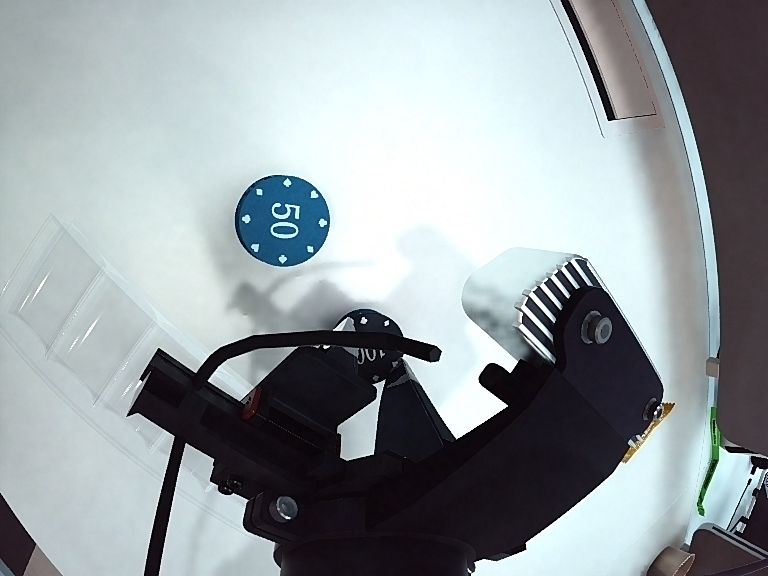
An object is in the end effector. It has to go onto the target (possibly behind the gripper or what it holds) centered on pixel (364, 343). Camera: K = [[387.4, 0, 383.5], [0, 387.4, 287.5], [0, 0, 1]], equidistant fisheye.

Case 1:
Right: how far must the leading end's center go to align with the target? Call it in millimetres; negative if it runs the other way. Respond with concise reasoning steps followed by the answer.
Leading end at [368, 348], target at [364, 343]
Gap along the axis ≈ 23.0 mm
Pushed straight on, it lands at [357, 339]
Its miss has a component of 7.3 px left
Scale that way ≈ 1.7 px/mm
Offset = 7.3 / 1.7 = 4.3 mm
Final answer: 4.3
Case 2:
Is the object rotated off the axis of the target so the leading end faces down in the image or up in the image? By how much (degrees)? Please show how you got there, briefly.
Leading end at [368, 348]
10 mm back along its center line: [374, 354]
If it were straight, that would be at [373, 353]
The difference has a component of 1.5 px down in the image
At about 1.96 px/mm, that's 1.5 / 1.96 = 0.8 mm
Its rear end leans asin(0.8 / 10) = 5° that way, so its leading end points up in the image
Final answer: up, 5 degrees
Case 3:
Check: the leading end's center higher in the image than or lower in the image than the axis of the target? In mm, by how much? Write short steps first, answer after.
Leading end at [368, 348], target at [364, 343]
Gap along the axis ≈ 23.0 mm
Pushed straight on, it lands at [357, 339]
Its miss has a component of 4.4 px up in the image
Scale that way ≈ 1.7 px/mm
Offset = 4.4 / 1.7 = 2.6 mm
Final answer: higher, 2.6 mm
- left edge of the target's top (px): [331, 345]
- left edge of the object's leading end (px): [331, 351]
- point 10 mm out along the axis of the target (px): [369, 347]
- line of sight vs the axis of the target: 20 degrees
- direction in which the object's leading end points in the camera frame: [-0.34, -0.16, 0.93]
